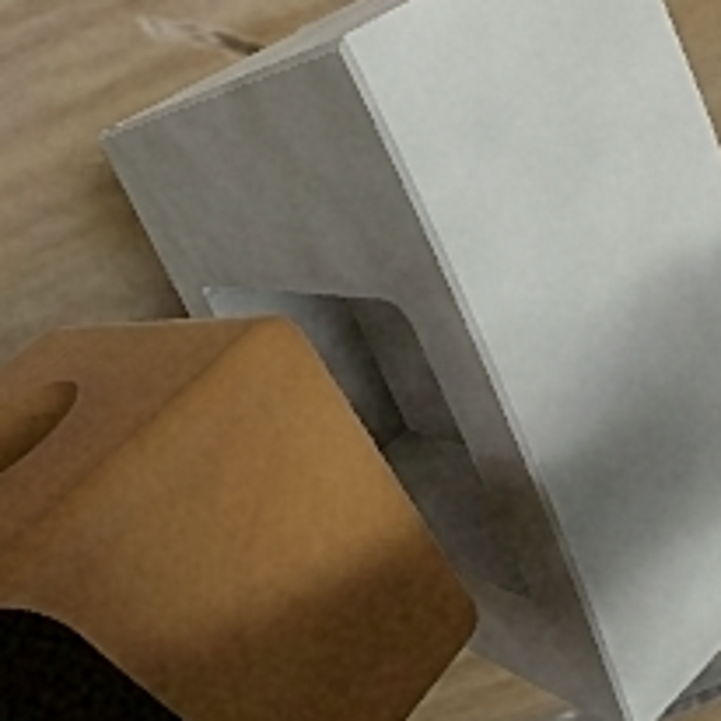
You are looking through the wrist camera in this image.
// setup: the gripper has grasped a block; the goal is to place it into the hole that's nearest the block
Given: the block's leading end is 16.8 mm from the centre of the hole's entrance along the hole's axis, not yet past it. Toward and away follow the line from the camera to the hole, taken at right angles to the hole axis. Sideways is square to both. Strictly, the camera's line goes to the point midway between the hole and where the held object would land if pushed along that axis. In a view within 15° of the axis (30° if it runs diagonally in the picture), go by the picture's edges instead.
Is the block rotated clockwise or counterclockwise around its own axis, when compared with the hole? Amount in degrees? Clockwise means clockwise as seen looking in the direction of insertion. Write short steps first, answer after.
Across its leading end, its midline runs from (154, 314) to (331, 568)
Matched to the hole, that would run from (153, 314) to (332, 568)
So it's rolled about 0°
So: 0°
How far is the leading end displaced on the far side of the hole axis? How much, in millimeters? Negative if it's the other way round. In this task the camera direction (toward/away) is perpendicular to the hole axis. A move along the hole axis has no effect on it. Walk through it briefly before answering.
Leading end at (248, 451), hole at (346, 425)
Gap along the axis ≈ 16.8 mm
Pushed straight in, it lands at (359, 374)
Its miss has a component of 40.5 px to the near side
Scale that way ≈ 2.89 px/mm
Offset = 40.5 / 2.89 = 14.0 mm
So: -14.0
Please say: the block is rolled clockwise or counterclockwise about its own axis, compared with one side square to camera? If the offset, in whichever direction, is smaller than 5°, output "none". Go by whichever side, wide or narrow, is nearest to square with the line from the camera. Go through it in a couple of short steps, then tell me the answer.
Across its leading end, its midline runs from (154, 314) to (331, 568)
Square to the camera, that would run from (128, 331) to (371, 568)
So it's rolled about 27° clockwise
So: clockwise
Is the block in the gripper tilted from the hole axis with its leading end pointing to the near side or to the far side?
far side
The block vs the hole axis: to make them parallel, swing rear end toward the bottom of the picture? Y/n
no
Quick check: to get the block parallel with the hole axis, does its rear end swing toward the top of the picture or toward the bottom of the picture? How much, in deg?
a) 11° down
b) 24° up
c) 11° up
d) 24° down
c
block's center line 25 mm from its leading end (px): (93, 600)
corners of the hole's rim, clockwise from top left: (198, 283), (400, 300), (534, 602), (311, 501)
